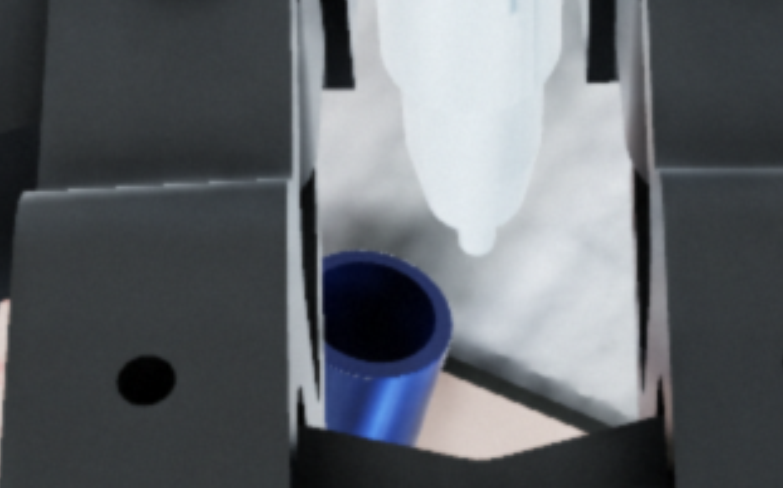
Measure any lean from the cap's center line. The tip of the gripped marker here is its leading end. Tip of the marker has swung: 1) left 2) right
2

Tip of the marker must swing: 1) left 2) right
1

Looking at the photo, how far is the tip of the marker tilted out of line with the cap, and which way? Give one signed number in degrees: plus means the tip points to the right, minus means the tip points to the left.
11°

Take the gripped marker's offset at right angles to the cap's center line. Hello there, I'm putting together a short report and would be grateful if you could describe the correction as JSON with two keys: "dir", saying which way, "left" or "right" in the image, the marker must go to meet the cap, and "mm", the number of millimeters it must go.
{"dir": "left", "mm": 7.0}

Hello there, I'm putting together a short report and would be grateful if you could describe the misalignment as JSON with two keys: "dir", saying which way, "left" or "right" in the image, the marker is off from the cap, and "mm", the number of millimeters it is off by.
{"dir": "right", "mm": 7.0}

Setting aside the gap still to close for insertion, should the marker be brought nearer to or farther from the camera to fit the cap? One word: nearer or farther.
farther

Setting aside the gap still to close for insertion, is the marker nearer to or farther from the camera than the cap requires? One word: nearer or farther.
nearer

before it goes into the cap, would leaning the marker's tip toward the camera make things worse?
no

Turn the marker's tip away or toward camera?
toward

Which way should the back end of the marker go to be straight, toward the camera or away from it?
Away from the camera, by 11°.
